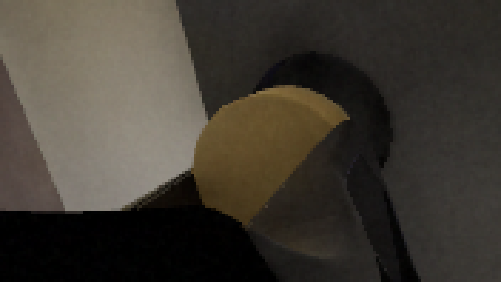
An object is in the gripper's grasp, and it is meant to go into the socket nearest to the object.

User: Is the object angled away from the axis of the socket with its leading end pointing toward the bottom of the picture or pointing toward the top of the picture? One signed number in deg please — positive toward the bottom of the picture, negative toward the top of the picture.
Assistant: 7
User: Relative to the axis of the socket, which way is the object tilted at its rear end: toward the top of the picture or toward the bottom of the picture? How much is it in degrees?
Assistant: 7° up
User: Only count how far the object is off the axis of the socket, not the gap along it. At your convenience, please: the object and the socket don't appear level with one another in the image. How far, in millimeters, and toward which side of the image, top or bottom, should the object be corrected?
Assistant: Toward the top, 4.3 mm
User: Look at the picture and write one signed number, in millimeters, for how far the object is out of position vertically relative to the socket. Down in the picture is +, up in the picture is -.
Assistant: +4.3 mm
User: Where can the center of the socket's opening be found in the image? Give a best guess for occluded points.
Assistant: (316, 128)
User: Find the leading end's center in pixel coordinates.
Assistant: (289, 164)
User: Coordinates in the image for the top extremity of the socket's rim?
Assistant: (319, 52)
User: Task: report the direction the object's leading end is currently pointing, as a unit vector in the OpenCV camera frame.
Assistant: [0.36, -0.18, 0.91]
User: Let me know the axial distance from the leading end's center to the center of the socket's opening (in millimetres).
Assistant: 12.3
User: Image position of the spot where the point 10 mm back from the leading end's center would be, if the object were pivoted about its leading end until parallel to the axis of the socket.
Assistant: (268, 180)
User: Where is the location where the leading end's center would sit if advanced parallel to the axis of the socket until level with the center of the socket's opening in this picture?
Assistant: (312, 146)
